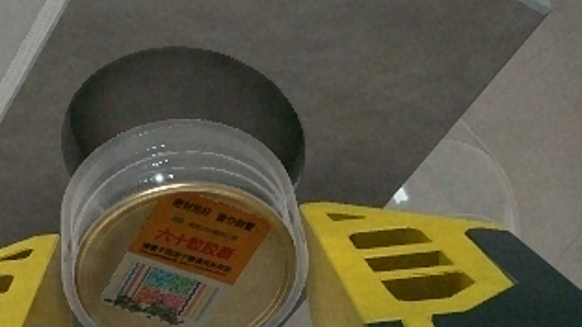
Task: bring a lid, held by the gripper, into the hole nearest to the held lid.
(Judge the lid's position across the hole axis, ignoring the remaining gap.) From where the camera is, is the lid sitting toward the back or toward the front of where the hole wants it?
back
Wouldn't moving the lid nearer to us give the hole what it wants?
Yes
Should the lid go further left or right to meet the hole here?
left
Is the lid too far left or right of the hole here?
right
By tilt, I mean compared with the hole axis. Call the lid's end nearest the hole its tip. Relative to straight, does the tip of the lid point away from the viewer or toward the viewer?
away
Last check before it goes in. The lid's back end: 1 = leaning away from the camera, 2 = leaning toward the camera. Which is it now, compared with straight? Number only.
2
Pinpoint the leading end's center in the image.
(178, 215)
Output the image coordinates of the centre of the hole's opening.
(182, 150)
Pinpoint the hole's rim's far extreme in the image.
(169, 242)
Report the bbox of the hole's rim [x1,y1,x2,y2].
[61, 46, 305, 243]
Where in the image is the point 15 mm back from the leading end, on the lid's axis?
(186, 275)
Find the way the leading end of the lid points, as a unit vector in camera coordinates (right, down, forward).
[-0.06, -0.54, 0.84]
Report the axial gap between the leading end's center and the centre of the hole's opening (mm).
15 mm
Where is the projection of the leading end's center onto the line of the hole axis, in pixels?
(174, 203)
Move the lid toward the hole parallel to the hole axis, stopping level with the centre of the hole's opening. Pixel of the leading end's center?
(185, 162)
